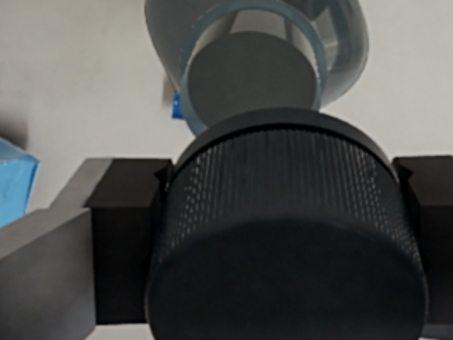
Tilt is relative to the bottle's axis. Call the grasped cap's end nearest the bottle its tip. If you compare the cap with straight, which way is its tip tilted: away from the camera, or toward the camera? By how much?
Toward the camera, 10 degrees
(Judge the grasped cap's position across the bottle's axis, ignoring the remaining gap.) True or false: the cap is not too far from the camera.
False
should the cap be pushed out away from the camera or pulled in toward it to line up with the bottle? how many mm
pulled in toward the camera, 2.5 mm
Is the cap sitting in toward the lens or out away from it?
out
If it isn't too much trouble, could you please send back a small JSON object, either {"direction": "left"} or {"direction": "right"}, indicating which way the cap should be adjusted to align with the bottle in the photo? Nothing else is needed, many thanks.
{"direction": "left"}
